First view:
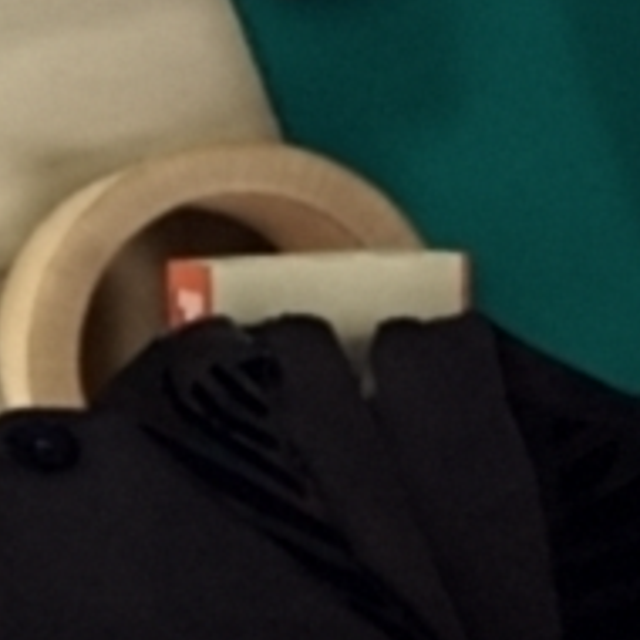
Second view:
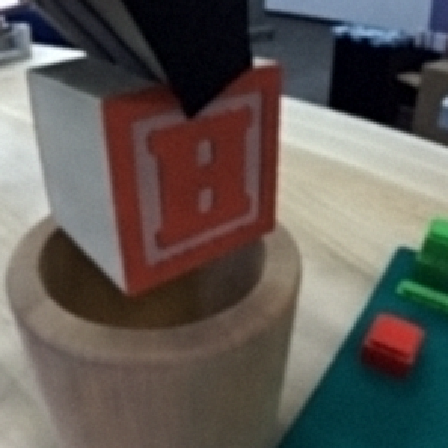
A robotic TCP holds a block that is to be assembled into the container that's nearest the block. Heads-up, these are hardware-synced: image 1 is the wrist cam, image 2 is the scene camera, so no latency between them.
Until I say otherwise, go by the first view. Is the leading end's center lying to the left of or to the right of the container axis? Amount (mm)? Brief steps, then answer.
Leading end at (288, 366), container at (244, 358)
Gap along the axis ≈ 8.0 mm
Pushed straight in, it lands at (274, 363)
Its miss has a component of 30.5 px right
Scale that way ≈ 7.38 px/mm
Offset = 30.5 / 7.38 = 4.1 mm
=> 4.1 mm right
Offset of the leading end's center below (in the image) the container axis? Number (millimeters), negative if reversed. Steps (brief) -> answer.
Leading end at (288, 366), container at (244, 358)
Gap along the axis ≈ 8.0 mm
Pushed straight in, it lands at (274, 363)
Its miss has a component of 5.2 px toward the bottom of the picture
Scale that way ≈ 7.47 px/mm
Offset = 5.2 / 7.47 = 0.7 mm
=> 0.7
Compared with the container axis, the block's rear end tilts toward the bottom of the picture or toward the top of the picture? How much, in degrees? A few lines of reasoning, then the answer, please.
Leading end at (288, 366)
10 mm back along its center line: (305, 372)
If it were straight, that would be at (307, 370)
The difference has a component of 2.0 px toward the bottom of the picture
At about 8.06 px/mm, that's 2.0 / 8.06 = 0.2 mm
Its rear end leans asin(0.2 / 10) = 1° that way, so its leading end points toward the top of the picture
=> 1° down
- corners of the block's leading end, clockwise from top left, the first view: (168, 260), (399, 249), (407, 471), (177, 483)
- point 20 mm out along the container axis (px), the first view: (278, 366)
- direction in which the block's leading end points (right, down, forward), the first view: [-0.04, -0.05, 1.00]
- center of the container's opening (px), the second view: (151, 248)
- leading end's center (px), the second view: (157, 223)
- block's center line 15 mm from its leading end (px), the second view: (150, 145)
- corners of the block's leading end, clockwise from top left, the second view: (51, 218), (176, 173), (275, 230), (129, 298)
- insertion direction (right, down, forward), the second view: [-0.01, 0.83, 0.56]
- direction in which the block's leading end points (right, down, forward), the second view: [0.02, 0.83, 0.56]
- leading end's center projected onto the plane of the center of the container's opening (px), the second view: (159, 260)
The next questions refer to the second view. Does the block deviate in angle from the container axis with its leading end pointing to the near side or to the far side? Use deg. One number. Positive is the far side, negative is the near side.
-1
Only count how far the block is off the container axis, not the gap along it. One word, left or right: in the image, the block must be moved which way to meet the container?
left
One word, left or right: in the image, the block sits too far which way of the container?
right
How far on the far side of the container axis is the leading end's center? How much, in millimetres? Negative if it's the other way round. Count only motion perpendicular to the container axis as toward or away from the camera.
-4.0
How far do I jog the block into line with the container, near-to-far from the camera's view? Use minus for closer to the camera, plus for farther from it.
+4.0 mm
